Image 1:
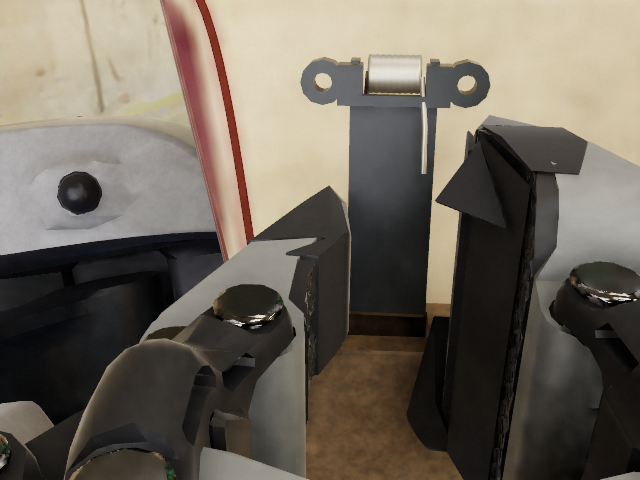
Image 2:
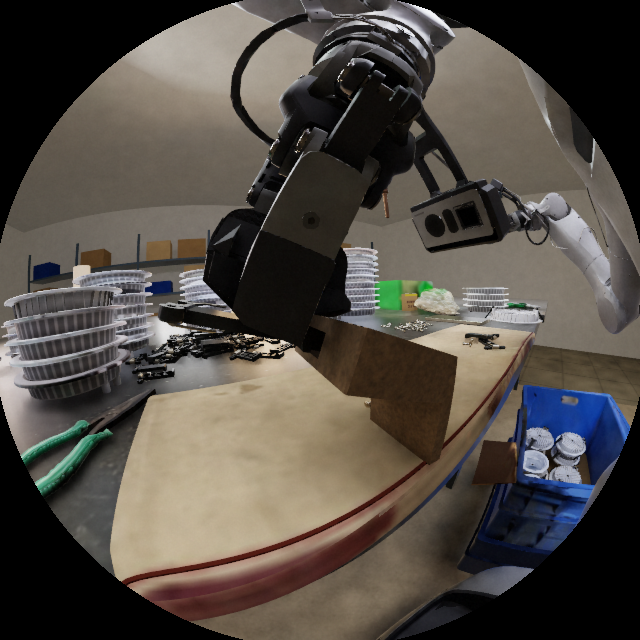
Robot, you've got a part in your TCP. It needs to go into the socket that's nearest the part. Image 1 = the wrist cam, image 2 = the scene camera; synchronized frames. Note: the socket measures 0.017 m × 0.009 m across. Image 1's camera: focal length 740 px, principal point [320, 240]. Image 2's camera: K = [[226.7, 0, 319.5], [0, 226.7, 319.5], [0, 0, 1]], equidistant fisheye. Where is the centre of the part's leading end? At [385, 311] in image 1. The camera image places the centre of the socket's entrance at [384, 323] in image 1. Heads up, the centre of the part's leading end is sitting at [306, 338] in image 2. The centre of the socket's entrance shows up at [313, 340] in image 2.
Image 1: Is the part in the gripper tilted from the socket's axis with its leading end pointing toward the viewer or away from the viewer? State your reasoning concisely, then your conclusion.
Leading end at [385, 311]
30 mm back along its center line: [391, 161]
If it were straight, that would be at [389, 166]
The difference has a component of 5.6 px away from the viewer
At about 2.02 px/mm, that's 5.6 / 2.02 = 2.8 mm
Its tail end leans asin(2.8 / 30) = 5° that way, so its leading end points toward the viewer
So: Toward

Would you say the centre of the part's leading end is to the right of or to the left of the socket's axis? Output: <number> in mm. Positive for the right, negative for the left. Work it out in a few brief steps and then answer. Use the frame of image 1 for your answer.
Leading end at [385, 311], socket at [384, 323]
Gap along the axis ≈ 2.7 mm
Pushed straight in, it lands at [385, 323]
Its miss has a component of 1.3 px to the right
Scale that way ≈ 5.13 px/mm
Offset = 1.3 / 5.13 = 0.3 mm
So: 0.3

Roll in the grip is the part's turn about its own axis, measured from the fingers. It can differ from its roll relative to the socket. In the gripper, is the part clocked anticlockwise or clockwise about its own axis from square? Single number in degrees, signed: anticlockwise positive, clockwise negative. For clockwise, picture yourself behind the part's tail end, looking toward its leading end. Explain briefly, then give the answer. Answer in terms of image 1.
Across its leading end, its midline runs from [347, 309] to [424, 313]
Square in the fingers, that would run from [347, 310] to [424, 313]
So it's rolled about 1° clockwise
So: -1

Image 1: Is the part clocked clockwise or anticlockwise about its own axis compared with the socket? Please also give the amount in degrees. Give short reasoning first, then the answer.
Across its leading end, its midline runs from [347, 309] to [424, 313]
Matched to the socket, that would run from [347, 310] to [424, 313]
So it's rolled about 1° clockwise
So: Clockwise, 1°

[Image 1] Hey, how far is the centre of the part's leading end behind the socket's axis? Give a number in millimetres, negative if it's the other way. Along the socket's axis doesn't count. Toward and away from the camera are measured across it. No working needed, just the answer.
-0.2

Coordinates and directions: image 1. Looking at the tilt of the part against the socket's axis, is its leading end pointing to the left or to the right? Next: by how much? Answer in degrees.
Left, 1°
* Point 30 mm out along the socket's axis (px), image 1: [387, 180]
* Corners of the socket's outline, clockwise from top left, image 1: [341, 309], [426, 311], [429, 337], [339, 334]
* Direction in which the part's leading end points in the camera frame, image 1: [0.00, 0.93, 0.37]
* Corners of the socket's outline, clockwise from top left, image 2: [309, 325], [325, 332], [317, 359], [302, 347]
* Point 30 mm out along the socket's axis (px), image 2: [230, 318]
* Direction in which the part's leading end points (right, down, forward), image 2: [0.91, 0.18, 0.37]
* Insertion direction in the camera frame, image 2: [0.89, 0.27, 0.38]
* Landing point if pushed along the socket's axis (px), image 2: [313, 340]

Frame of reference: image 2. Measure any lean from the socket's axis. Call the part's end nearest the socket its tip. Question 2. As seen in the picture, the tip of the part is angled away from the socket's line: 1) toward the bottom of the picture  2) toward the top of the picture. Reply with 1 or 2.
2
